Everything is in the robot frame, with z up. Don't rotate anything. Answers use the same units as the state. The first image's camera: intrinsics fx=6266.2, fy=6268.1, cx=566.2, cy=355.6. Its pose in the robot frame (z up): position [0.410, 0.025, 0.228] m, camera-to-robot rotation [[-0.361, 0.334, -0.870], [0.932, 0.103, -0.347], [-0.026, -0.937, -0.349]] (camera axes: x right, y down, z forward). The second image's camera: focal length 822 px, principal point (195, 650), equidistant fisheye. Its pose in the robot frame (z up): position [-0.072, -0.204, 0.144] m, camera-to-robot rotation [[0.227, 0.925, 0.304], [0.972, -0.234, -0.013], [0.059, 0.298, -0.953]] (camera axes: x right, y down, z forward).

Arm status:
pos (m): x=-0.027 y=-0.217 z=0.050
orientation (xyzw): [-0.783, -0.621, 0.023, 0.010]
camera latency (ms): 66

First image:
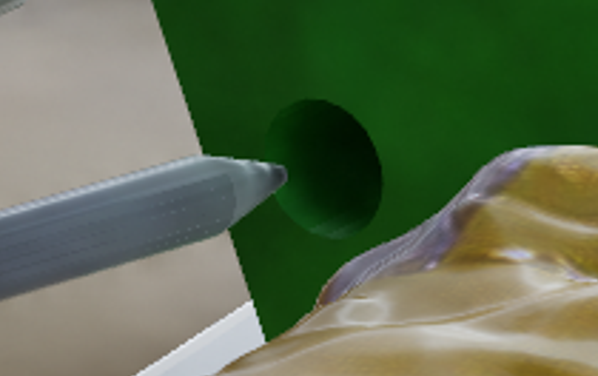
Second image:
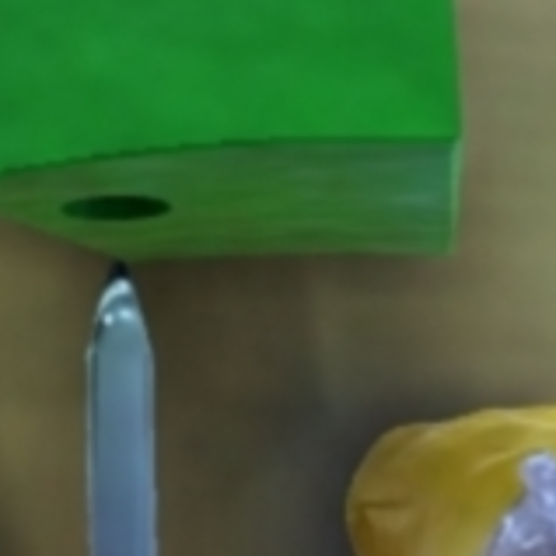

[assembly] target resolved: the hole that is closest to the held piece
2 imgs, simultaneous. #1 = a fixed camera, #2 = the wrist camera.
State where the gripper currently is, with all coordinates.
x=-0.027 y=-0.217 z=0.050
